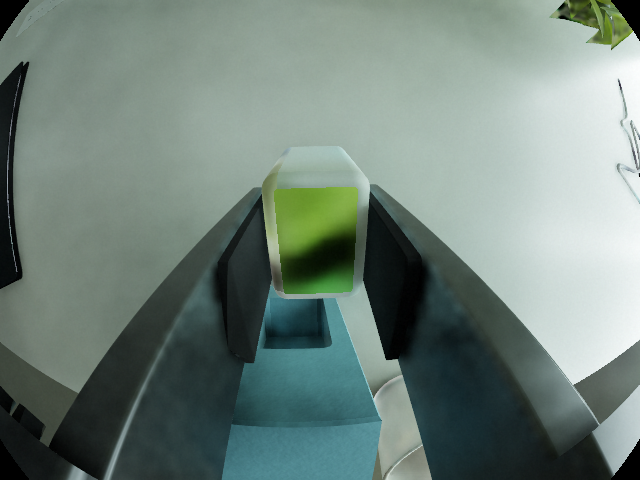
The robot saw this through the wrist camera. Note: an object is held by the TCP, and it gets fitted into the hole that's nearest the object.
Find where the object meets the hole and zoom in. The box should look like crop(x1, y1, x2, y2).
crop(190, 100, 500, 410)
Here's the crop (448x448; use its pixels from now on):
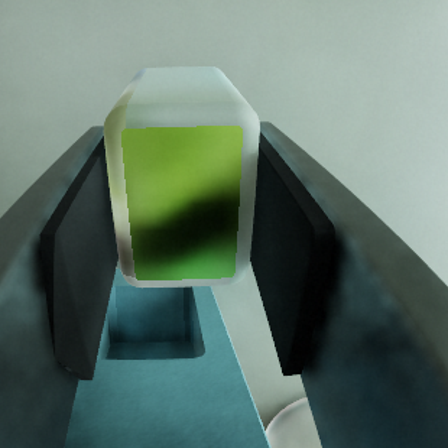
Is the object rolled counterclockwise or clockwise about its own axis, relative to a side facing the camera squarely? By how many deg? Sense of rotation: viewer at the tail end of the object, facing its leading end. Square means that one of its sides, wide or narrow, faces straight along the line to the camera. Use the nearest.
0°
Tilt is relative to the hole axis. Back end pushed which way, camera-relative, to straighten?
Away from the camera.
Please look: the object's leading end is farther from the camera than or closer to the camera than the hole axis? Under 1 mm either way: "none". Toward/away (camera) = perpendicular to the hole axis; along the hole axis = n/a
Closer
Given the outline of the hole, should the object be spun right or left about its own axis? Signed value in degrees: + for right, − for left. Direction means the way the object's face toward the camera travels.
1
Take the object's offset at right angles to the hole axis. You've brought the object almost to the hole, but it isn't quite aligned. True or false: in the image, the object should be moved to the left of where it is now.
True
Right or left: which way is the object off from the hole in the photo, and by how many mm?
Right, 13.3 mm
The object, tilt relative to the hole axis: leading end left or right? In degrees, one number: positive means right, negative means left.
1
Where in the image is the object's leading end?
(183, 226)
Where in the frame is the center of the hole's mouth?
(143, 313)
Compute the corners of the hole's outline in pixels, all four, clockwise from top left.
(106, 285), (191, 284), (206, 357), (67, 358)
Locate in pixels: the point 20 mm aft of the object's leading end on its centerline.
(181, 164)
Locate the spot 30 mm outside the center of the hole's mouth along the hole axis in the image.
(139, 223)
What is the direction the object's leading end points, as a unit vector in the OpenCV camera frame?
[0.02, 0.88, 0.47]
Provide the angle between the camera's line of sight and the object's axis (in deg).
58
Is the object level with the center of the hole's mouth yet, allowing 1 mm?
No
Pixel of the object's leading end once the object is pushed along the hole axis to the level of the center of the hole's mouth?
(185, 318)
